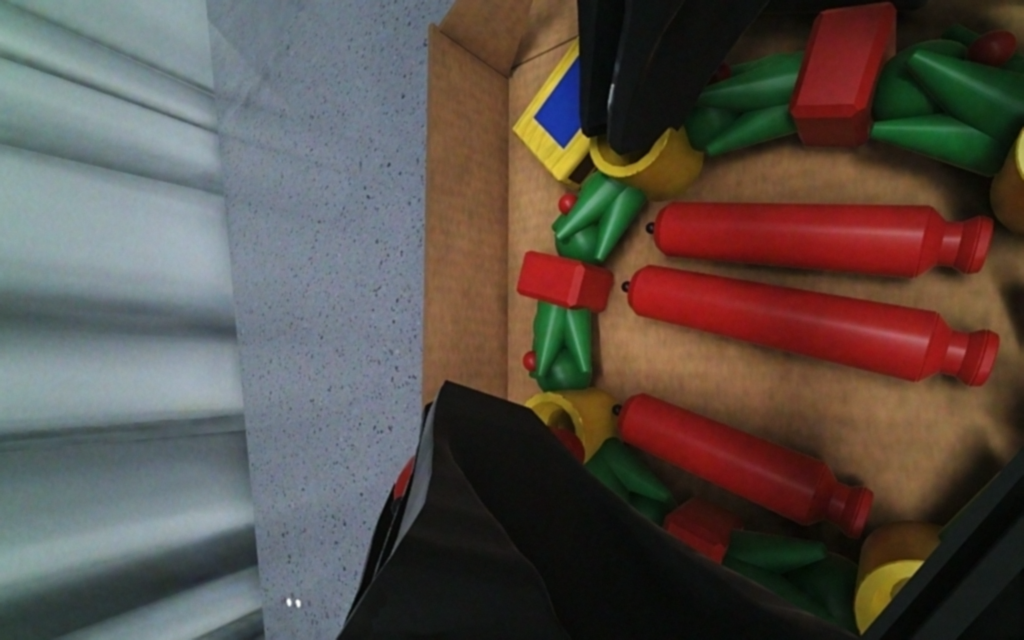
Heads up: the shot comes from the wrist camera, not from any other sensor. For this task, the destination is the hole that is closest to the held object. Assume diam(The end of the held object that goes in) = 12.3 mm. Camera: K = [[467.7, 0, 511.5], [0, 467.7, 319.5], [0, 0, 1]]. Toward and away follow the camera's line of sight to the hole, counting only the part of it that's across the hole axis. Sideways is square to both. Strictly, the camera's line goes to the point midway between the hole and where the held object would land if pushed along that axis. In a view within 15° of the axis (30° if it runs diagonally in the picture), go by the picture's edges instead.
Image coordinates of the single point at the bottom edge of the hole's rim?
[557, 465]
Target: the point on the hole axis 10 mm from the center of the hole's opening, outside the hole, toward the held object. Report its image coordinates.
[528, 437]
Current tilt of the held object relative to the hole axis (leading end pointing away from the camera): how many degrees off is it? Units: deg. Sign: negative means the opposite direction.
4
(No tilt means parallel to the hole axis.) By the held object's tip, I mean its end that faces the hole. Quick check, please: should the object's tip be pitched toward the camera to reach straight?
Yes
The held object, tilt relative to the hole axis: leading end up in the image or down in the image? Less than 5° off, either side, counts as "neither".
neither
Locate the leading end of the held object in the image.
[566, 451]
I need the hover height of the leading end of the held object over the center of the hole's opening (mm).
9.2
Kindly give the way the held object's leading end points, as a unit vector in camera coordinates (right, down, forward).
[0.58, 0.07, 0.81]
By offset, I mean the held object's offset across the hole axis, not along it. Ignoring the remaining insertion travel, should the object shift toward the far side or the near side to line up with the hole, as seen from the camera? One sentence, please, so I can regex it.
It should shift toward the far side.
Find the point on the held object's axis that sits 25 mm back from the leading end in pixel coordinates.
[511, 470]
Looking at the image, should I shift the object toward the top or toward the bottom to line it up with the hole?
Shift it toward the top of the image.
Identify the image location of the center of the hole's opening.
[548, 433]
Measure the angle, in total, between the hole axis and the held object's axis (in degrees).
4
